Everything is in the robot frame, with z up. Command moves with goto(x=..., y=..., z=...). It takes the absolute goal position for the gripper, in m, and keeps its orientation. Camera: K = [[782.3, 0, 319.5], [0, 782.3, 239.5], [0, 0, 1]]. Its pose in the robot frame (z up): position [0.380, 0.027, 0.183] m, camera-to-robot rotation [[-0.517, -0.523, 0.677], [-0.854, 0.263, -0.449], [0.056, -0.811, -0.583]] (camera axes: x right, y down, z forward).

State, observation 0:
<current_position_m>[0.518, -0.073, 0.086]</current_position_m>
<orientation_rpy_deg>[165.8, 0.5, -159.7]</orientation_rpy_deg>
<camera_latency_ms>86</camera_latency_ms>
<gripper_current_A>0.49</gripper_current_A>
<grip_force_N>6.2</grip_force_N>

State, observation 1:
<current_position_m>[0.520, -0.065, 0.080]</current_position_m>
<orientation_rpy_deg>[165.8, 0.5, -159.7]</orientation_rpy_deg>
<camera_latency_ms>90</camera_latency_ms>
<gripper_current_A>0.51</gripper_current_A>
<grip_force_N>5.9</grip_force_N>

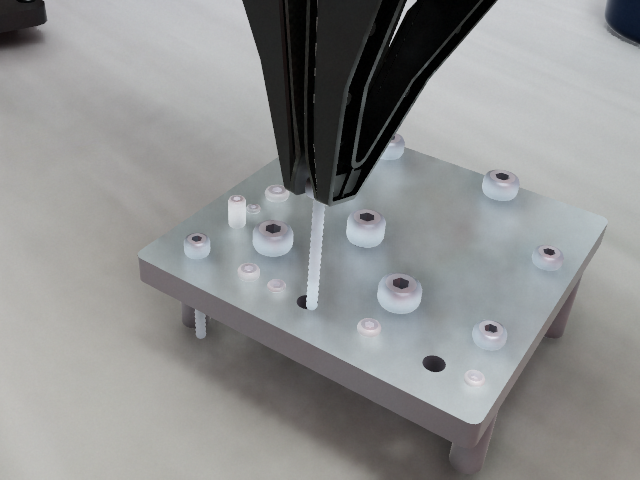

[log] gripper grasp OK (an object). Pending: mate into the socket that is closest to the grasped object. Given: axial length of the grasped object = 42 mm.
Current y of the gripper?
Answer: -0.065 m
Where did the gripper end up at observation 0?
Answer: [0.518, -0.073, 0.086]
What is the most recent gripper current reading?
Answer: 0.51 A
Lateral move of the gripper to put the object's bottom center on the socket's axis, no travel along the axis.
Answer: goto(x=0.524, y=-0.066, z=0.080)
